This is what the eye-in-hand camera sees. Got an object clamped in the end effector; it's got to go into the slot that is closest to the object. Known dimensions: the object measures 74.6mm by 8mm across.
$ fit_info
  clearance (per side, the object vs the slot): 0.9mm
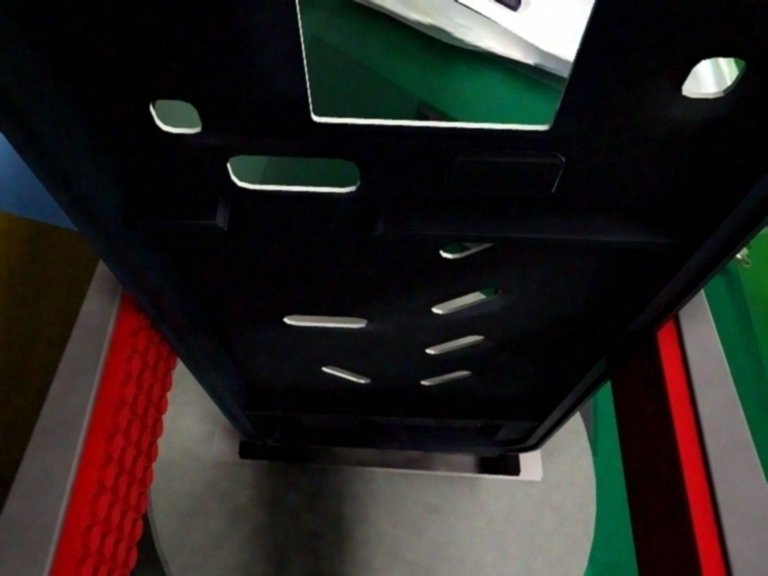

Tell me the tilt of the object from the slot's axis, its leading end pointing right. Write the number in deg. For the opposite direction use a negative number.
12
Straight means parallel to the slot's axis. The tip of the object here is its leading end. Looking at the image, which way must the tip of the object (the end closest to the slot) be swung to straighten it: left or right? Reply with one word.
left
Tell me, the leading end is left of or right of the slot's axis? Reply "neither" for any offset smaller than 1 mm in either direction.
neither
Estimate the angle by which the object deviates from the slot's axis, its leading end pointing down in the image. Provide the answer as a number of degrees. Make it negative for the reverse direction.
-5
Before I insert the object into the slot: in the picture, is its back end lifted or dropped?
Dropped
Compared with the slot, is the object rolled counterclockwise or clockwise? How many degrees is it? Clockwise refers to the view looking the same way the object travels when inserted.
clockwise, 1°
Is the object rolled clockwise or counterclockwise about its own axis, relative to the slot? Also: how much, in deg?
clockwise, 1°
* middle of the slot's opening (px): (384,449)
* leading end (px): (390,434)
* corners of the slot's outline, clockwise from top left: (241,421), (517,441), (521,476), (237,458)
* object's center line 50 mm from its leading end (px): (394,374)
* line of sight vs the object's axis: 13°
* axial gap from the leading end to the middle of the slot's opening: 7.3 mm
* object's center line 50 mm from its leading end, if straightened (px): (445,356)
